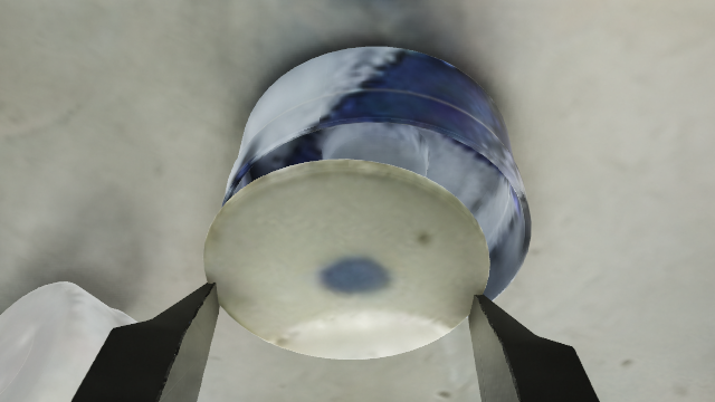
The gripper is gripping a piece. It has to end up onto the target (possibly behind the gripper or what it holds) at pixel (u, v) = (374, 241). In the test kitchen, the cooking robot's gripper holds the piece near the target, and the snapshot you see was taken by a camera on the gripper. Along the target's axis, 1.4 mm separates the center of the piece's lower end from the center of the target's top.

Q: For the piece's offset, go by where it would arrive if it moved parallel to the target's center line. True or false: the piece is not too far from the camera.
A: False
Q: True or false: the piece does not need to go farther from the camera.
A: True
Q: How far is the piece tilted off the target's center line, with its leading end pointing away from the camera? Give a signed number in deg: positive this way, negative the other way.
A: 0
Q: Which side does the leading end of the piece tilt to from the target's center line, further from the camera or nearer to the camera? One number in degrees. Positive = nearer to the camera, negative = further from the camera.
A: 0
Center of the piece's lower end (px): [346, 265]
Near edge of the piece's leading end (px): [347, 156]
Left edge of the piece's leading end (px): [205, 261]
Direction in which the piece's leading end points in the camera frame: [0.02, -0.68, 0.73]
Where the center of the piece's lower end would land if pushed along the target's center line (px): [346, 260]
